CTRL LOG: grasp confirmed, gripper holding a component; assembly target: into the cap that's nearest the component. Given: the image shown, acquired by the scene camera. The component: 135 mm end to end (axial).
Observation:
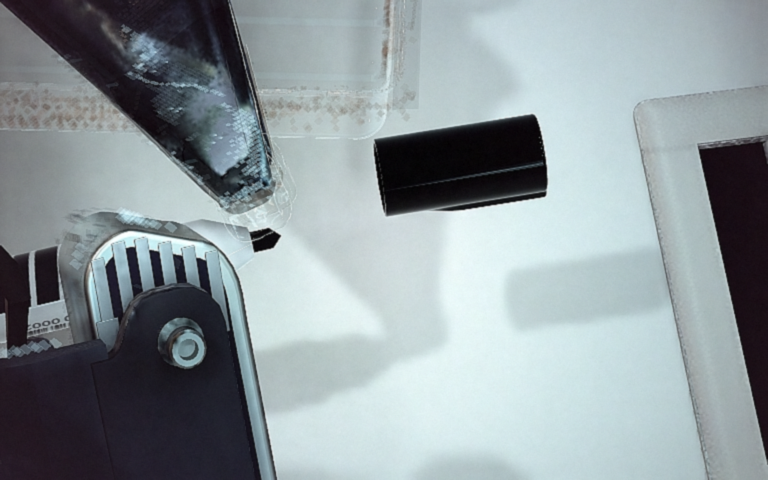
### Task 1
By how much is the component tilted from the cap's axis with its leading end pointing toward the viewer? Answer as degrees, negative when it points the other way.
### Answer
-4
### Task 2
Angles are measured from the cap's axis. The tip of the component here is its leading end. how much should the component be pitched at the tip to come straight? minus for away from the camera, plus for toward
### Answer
+4°
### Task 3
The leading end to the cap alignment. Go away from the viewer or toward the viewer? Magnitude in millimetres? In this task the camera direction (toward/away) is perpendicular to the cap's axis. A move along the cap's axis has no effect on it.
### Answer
Can't tell exactly from this view: probably between 13.0 mm toward and 1.0 mm away. A closer look or another angle would help.
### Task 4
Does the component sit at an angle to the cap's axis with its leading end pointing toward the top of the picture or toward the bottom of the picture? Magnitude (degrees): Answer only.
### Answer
Up, 4°
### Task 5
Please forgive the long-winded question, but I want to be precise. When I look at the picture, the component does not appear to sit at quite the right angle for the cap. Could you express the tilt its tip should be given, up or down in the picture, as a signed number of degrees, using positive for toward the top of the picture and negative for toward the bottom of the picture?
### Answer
-4°
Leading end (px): (281, 235)
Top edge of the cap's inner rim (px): (373, 142)
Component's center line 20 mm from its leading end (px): (178, 259)
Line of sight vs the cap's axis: 87°
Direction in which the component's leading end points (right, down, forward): [0.97, -0.23, 0.13]
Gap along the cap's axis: 20.0 mm
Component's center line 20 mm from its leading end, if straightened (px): (176, 252)
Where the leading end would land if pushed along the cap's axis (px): (385, 219)
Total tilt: 6°
